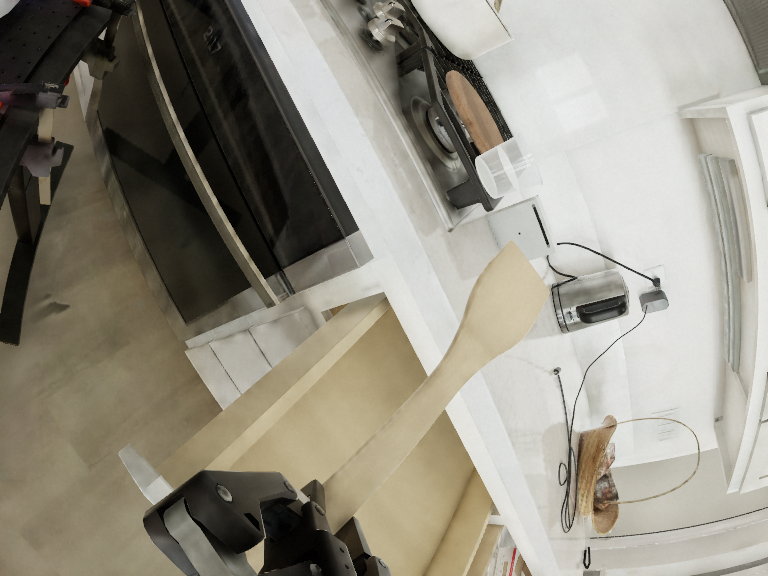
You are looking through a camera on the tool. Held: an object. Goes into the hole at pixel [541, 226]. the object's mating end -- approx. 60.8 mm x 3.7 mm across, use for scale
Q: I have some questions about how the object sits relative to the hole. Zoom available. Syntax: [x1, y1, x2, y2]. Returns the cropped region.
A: [380, 110, 700, 430]
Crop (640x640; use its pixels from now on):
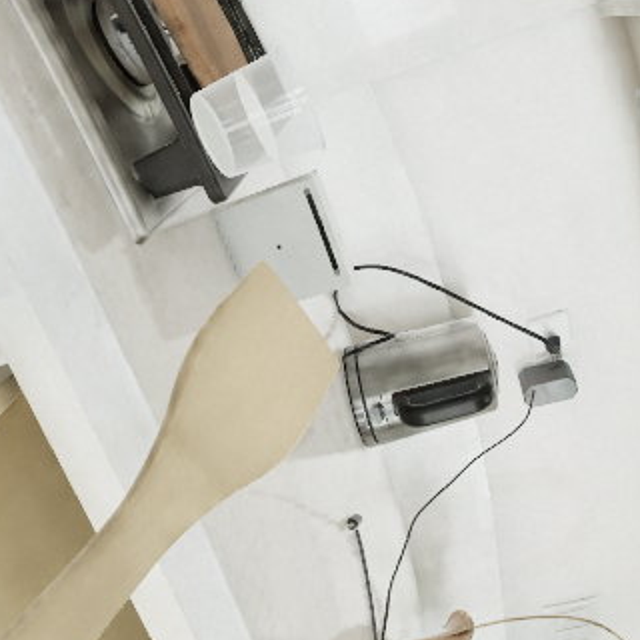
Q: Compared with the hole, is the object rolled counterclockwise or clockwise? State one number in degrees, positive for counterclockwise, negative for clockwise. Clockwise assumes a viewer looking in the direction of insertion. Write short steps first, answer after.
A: Across its leading end, its midline runs from x=265, y=262 to x=337, y=359
Matched to the hole, that would run from x=278, y=256 to x=323, y=362
So it's rolled about 16° counterclockwise
Answer: 16
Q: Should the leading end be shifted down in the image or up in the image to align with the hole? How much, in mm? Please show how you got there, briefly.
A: Leading end at x=302, y=311, hole at x=322, y=232
Gap along the axis ≈ 233.8 mm
Pushed straight in, it lands at x=337, y=214
Its miss has a component of 20.0 px up in the image
Scale that way ≈ 1.29 px/mm
Offset = 20.0 / 1.29 = 15.5 mm
Answer: Down, 15.5 mm
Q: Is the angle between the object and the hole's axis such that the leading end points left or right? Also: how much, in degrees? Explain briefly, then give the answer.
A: Leading end at x=302, y=311
50 mm back along its center line: x=256, y=378
If it were straight, that would be at x=286, y=352
The difference has a component of 26.3 px left
At about 2.56 px/mm, that's 26.3 / 2.56 = 10.3 mm
Its tail end leans asin(10.3 / 50) = 12° that way, so its leading end points right
Answer: Right, 12°
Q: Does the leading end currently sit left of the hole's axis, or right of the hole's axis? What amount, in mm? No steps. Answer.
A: Right, 9.8 mm
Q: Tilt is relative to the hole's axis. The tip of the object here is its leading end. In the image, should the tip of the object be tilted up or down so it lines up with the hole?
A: down
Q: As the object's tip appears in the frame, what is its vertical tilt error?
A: Tip tilted up
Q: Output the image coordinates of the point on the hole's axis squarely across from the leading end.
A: x=276, y=339
